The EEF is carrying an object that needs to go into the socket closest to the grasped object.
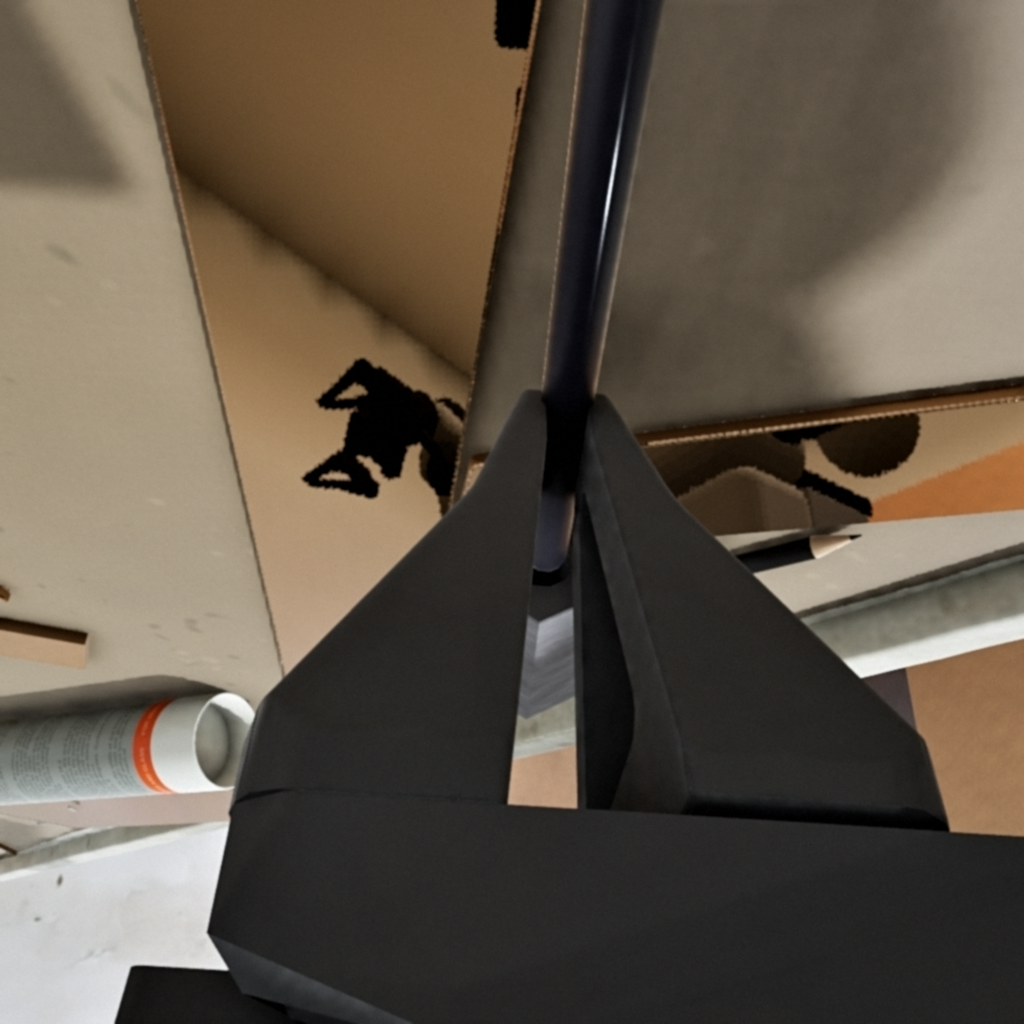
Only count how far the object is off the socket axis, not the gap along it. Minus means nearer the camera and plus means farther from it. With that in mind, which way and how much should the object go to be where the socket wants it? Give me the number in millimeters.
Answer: +2 mm
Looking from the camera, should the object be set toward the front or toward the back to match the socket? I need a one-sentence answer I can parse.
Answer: It should be set toward the back.
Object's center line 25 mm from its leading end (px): (557, 465)
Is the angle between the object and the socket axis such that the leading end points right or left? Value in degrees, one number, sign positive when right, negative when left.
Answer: -0.4
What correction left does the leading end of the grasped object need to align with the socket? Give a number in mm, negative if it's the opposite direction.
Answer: 0
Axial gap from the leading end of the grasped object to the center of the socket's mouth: 4 mm
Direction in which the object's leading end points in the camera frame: [-0.05, 0.60, 0.80]
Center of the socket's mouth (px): (543, 557)
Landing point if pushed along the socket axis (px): (543, 566)
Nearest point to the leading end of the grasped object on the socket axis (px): (544, 548)
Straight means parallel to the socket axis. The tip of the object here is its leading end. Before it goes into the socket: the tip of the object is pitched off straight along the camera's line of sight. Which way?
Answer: Toward the lens
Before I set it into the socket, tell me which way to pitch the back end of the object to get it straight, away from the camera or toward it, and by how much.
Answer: Toward the camera by 8.0°
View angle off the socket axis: 26.4 degrees
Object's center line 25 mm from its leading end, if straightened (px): (554, 484)
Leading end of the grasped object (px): (544, 557)
